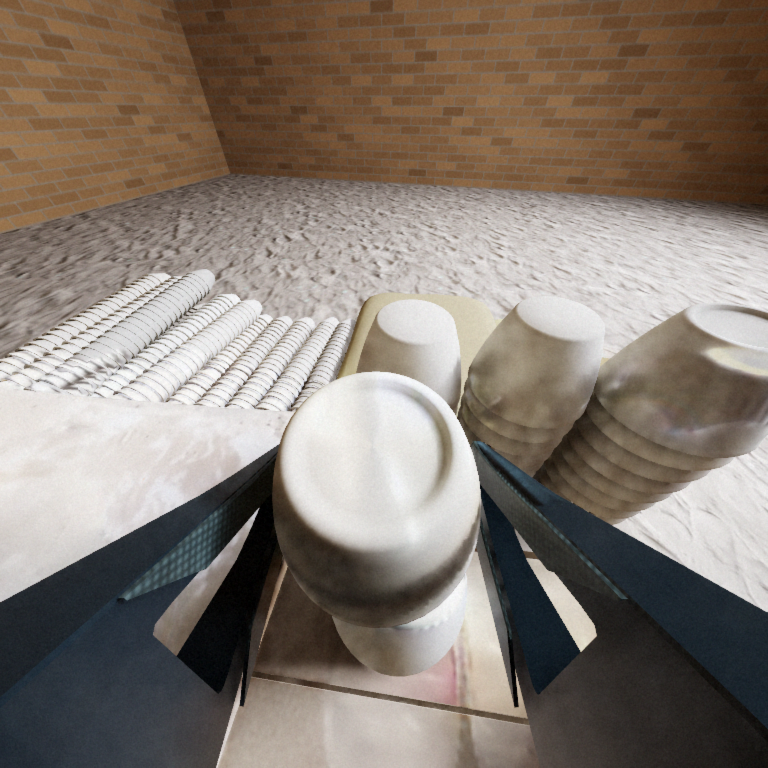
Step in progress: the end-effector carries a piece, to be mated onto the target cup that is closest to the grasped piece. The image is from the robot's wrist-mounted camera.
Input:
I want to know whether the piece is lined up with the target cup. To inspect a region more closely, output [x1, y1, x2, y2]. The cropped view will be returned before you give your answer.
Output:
[200, 280, 610, 690]
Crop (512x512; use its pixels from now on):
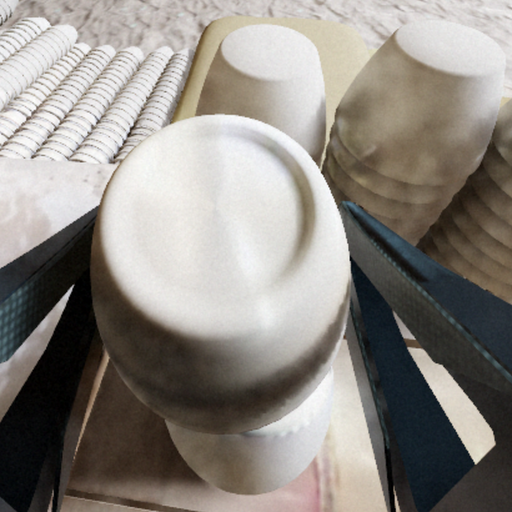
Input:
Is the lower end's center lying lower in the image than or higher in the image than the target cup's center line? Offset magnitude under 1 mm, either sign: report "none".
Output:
higher
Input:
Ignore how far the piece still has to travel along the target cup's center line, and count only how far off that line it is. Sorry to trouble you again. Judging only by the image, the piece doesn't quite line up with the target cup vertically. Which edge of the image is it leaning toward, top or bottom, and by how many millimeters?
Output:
Top, 13.0 mm
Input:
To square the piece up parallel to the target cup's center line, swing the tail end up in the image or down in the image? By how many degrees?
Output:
up, 6°
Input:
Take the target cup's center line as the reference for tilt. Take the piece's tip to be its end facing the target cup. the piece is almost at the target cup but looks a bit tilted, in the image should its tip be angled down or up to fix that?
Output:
its tip should be angled down.
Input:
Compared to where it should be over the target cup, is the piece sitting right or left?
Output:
left
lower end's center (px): (223, 273)
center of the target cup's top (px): (252, 343)
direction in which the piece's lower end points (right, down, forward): [0.02, 0.60, 0.80]
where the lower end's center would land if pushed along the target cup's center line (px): (224, 299)
